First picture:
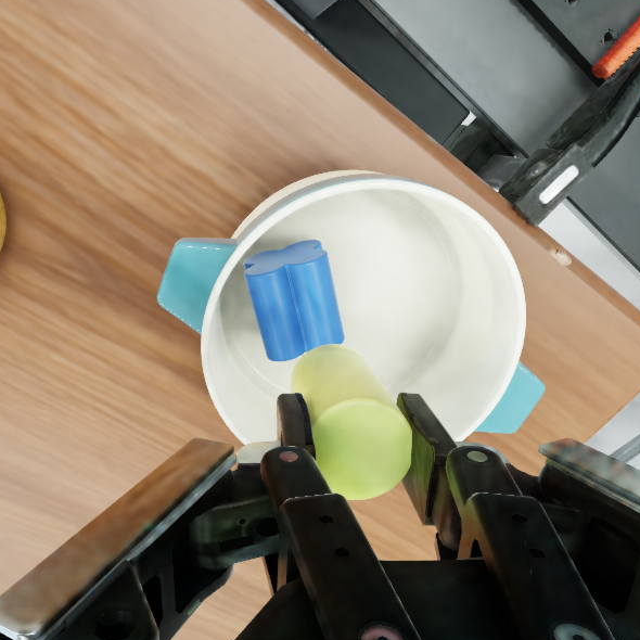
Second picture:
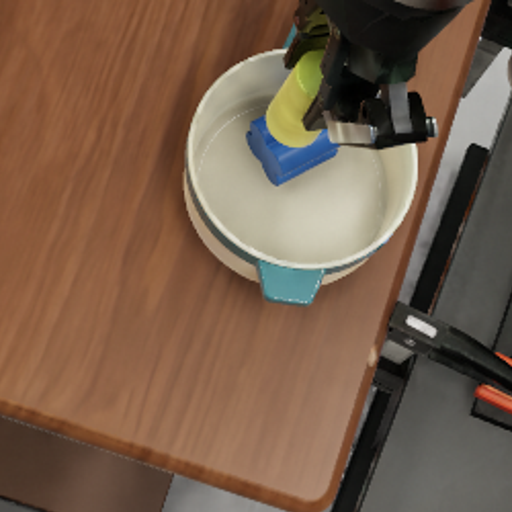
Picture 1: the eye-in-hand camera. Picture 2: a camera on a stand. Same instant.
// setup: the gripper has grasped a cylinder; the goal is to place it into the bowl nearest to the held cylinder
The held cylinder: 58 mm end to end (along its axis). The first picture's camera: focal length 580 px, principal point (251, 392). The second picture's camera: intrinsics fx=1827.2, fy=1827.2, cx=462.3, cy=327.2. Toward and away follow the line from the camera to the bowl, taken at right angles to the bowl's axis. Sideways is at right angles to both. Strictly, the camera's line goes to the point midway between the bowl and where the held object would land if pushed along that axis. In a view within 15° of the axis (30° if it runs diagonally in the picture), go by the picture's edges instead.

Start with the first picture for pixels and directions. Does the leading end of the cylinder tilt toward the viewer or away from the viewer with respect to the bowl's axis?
away
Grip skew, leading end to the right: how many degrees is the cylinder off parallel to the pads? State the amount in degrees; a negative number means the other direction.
+0.4
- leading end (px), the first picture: (330, 383)
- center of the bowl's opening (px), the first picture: (363, 351)
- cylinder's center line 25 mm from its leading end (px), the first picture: (341, 408)
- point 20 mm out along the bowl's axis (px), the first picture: (375, 374)
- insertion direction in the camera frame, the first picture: [-0.04, -0.46, 0.88]
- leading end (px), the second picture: (292, 121)
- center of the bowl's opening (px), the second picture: (304, 156)
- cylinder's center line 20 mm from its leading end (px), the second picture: (303, 106)
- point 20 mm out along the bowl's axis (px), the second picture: (311, 143)
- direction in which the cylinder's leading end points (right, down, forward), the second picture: [-0.37, 0.30, 0.88]
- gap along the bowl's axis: 16.8 mm
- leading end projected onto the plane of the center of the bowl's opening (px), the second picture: (287, 132)
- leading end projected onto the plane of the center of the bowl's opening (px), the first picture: (324, 364)
